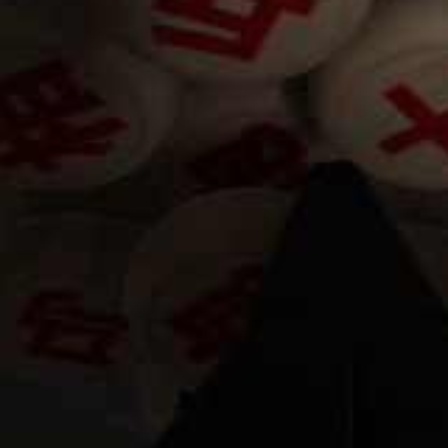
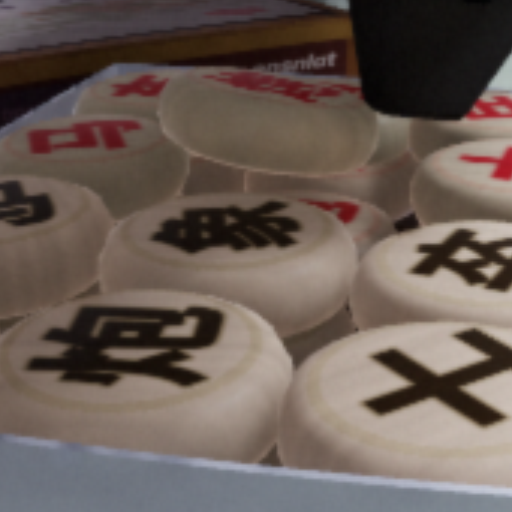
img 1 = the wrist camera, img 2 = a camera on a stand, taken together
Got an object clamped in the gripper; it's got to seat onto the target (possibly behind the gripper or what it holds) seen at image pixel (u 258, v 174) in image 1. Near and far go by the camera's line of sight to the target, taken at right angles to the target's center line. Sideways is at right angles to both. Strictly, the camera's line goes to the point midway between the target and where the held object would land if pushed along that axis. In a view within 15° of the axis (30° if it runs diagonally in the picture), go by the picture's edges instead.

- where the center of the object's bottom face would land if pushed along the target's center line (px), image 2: (263, 223)

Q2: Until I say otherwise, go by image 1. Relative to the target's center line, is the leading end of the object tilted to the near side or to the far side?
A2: far side
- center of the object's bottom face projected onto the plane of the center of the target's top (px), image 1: (255, 196)
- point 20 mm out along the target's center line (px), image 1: (250, 345)
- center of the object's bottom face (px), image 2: (263, 152)

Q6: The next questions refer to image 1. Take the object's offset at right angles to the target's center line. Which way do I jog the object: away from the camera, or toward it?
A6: toward

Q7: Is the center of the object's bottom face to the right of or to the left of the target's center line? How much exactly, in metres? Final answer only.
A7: 0.0002 m left
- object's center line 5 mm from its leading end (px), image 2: (270, 111)
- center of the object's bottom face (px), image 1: (252, 266)
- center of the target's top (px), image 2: (294, 217)
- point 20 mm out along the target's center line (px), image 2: (295, 56)
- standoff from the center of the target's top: 0.0088 m

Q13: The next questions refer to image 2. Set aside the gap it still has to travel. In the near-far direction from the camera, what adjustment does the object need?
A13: Move it farther from the camera.

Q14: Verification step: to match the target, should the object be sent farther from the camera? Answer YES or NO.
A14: YES
